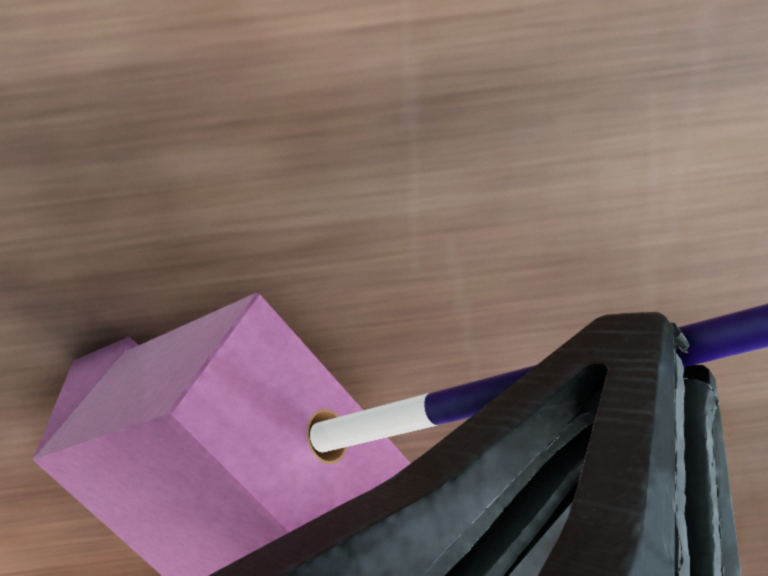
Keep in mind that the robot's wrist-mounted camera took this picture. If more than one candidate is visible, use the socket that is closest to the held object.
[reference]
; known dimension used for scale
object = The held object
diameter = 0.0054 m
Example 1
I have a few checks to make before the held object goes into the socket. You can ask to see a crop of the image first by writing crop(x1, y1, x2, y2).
crop(230, 330, 440, 540)
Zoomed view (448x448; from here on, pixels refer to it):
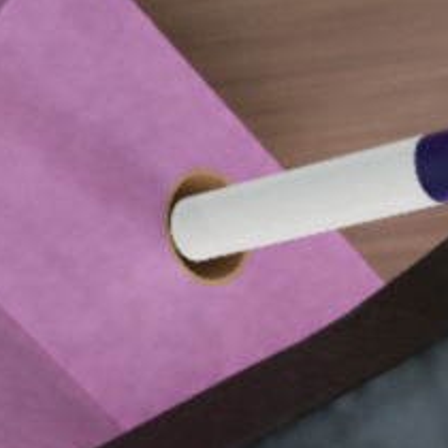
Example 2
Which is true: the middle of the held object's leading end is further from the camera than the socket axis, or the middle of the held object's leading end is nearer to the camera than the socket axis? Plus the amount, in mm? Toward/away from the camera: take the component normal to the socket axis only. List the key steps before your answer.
Leading end at (193, 229), socket at (208, 226)
Gap along the axis ≈ 0.9 mm
Pushed straight in, it lands at (186, 230)
Its miss has a component of 22.2 px nearer to the camera
Scale that way ≈ 8.6 px/mm
Offset = 22.2 / 8.6 = 2.6 mm
Answer: nearer, 2.6 mm
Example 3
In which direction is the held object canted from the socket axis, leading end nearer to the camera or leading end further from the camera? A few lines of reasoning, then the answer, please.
Leading end at (193, 229)
20 mm back along its center line: (375, 183)
If it were straight, that would be at (364, 185)
The difference has a component of 12.2 px further from the camera
At about 8.51 px/mm, that's 12.2 / 8.51 = 1.4 mm
Its rear end leans asin(1.4 / 20) = 4° that way, so its leading end points nearer to the camera
Answer: nearer
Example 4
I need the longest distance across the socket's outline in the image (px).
106 px
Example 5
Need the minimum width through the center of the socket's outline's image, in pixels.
76 px
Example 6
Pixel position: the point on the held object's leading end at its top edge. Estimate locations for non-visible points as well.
(186, 197)
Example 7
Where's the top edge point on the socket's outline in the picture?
(196, 175)
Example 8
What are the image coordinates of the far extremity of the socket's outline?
(245, 217)
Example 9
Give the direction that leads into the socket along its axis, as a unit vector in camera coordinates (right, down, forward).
[-0.71, 0.28, 0.65]
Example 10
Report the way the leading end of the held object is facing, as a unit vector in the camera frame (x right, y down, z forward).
[-0.76, 0.28, 0.59]
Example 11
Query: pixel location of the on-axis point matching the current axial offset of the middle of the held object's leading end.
(215, 225)
